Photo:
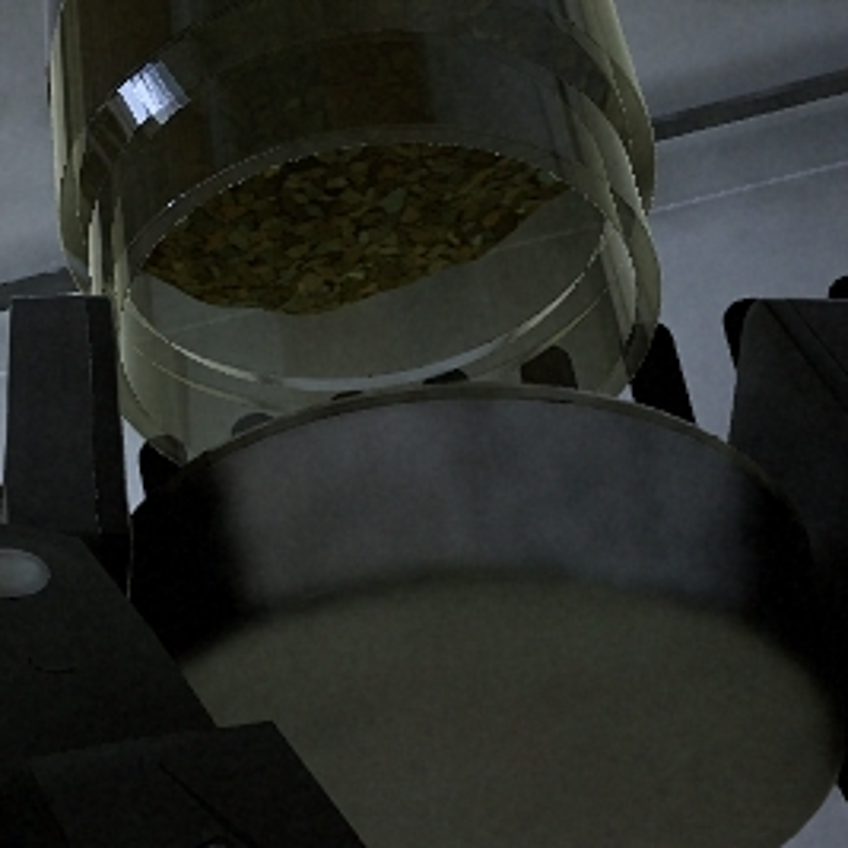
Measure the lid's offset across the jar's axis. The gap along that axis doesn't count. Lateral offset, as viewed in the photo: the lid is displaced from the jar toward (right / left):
Right
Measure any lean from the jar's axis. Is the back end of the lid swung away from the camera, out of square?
Yes
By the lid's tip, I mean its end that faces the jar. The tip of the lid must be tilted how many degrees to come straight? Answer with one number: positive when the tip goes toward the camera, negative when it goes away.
-2°
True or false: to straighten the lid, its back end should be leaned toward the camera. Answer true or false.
true
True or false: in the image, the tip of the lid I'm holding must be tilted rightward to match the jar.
False
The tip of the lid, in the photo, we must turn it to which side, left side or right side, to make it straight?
left
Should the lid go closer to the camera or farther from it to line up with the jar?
Closer
